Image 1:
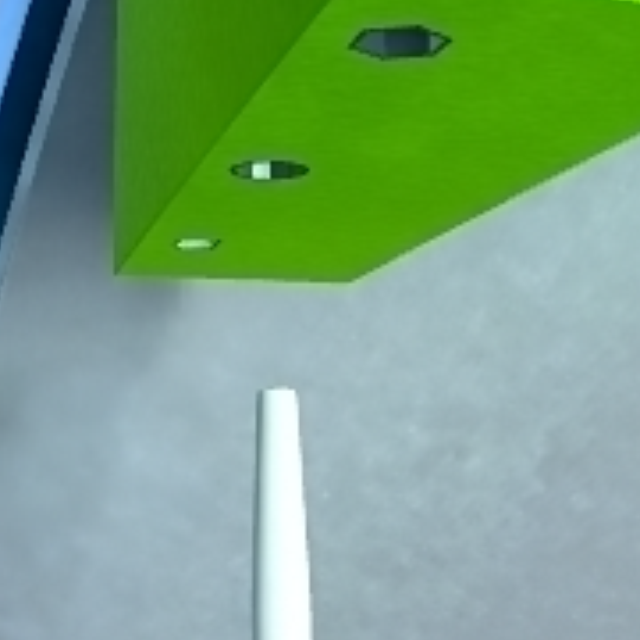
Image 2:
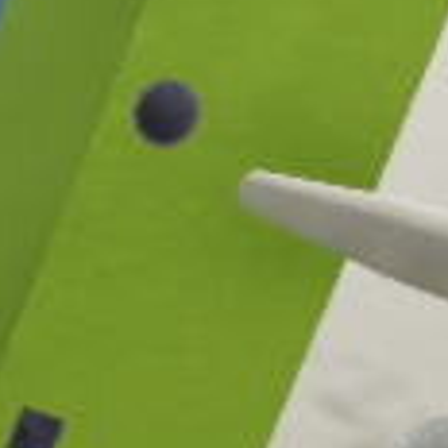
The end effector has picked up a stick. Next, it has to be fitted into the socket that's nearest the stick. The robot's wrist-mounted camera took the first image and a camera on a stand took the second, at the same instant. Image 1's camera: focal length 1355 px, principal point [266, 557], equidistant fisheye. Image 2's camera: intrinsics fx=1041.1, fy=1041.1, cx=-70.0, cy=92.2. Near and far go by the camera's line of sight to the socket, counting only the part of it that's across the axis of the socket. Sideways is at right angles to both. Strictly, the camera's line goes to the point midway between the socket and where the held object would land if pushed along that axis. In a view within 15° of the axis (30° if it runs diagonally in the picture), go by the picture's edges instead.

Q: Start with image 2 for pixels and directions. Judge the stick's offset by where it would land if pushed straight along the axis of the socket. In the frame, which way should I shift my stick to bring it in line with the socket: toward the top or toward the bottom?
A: top
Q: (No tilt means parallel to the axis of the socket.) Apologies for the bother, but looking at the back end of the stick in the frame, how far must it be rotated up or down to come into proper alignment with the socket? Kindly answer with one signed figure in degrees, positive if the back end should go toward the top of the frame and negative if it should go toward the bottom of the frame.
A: -4°
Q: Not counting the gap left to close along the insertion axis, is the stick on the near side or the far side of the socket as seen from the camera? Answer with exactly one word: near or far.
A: far
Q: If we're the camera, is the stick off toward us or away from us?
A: away from us
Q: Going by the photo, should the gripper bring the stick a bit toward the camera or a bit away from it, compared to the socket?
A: A bit toward the camera, 1 mm.
